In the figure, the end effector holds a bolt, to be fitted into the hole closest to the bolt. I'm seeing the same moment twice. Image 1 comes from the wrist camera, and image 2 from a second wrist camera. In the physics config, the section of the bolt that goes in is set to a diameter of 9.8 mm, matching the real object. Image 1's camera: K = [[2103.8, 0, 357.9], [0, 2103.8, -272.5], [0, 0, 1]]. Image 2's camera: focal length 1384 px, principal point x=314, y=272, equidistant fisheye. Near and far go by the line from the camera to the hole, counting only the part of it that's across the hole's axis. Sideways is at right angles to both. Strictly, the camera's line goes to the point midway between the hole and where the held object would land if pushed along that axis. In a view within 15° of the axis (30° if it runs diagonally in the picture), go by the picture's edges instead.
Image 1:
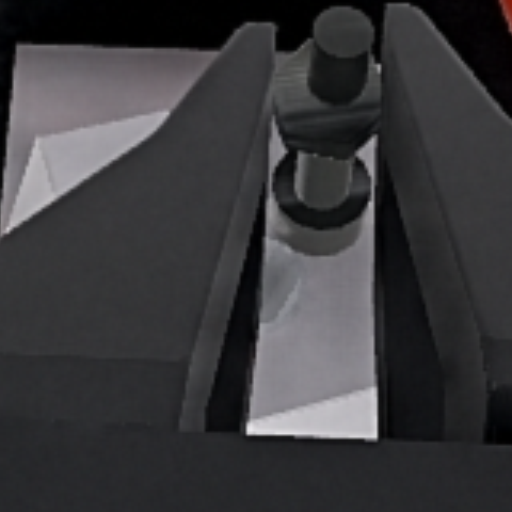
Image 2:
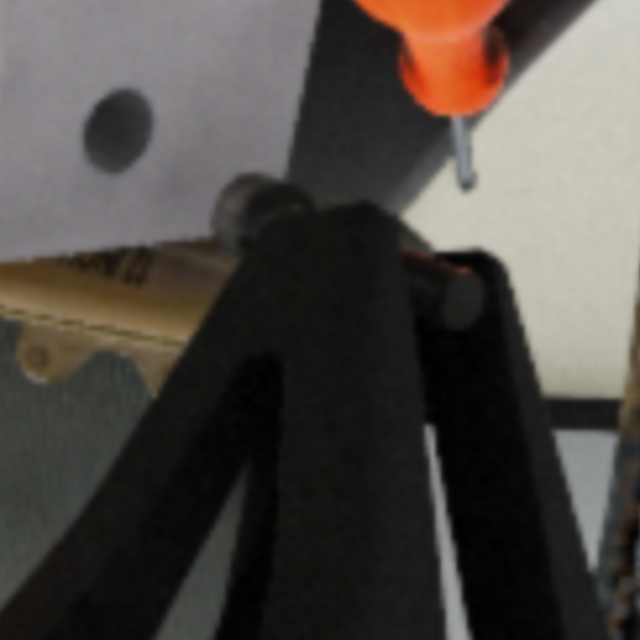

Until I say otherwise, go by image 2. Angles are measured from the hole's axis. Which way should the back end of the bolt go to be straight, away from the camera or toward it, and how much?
Away from the camera, 11 degrees.
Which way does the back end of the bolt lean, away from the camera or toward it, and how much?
Toward the camera, 11 degrees.
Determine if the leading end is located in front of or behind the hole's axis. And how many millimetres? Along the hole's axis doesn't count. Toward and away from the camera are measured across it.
Behind, 1.8 mm
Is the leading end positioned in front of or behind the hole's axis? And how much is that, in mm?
Behind, 1.8 mm
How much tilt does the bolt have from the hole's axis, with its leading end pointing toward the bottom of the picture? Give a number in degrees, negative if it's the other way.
3
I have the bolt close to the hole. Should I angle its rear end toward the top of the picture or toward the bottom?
Bottom
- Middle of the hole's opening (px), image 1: x=252, y=278
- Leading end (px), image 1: x=317, y=215
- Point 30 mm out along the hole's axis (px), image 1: x=323, y=150
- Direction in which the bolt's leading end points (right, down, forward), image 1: [-0.08, 0.66, 0.75]
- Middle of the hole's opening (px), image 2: x=118, y=131
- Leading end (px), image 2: x=245, y=214
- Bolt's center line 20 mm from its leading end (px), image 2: x=369, y=263
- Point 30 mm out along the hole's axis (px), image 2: x=305, y=217
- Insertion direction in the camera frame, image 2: [-0.72, -0.36, 0.60]
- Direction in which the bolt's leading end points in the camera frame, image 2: [-0.62, -0.26, 0.74]
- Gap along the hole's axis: 21.1 mm
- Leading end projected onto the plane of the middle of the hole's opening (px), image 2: x=120, y=154
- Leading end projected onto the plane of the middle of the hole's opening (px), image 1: x=268, y=301
